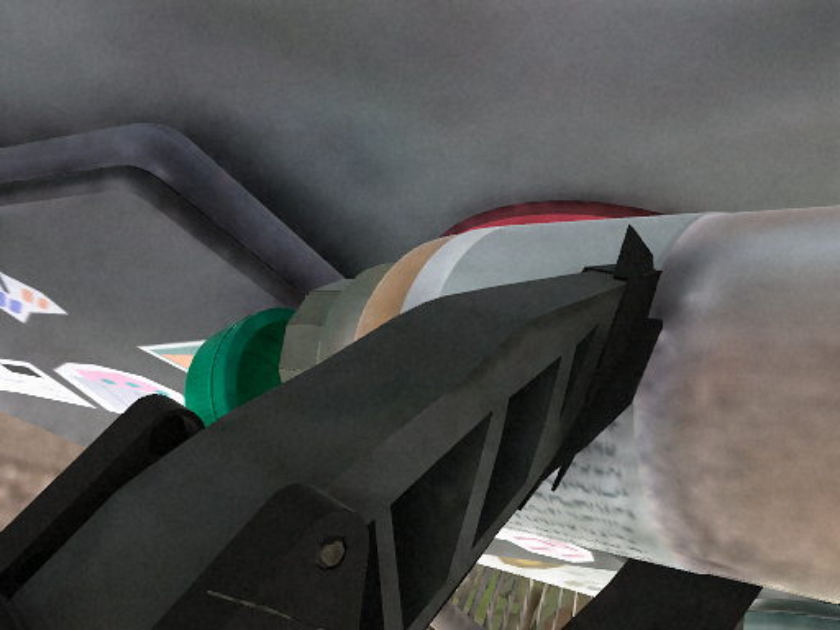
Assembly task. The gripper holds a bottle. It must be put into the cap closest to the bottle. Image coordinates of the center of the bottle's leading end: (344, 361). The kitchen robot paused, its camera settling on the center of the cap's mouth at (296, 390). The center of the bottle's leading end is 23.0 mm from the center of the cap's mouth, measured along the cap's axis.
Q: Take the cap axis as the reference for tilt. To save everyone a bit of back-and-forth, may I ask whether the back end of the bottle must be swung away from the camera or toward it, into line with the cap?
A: Away

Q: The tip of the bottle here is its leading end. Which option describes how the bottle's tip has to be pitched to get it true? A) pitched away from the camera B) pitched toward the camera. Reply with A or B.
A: B

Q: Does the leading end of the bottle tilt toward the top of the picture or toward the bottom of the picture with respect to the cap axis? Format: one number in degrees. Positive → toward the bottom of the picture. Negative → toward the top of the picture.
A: -14

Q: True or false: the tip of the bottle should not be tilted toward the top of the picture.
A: True

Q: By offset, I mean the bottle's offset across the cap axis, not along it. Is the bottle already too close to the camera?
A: Yes

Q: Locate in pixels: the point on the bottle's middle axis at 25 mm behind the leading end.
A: (430, 368)

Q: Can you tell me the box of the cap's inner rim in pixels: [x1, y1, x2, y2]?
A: [236, 320, 349, 463]

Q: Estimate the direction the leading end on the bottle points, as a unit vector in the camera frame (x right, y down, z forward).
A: [-0.73, -0.02, 0.68]

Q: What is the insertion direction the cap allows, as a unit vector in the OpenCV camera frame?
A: [-0.73, 0.24, 0.64]

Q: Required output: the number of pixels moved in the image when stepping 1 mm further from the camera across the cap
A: 3.2

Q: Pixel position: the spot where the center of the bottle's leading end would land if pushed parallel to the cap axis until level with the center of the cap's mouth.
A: (276, 381)
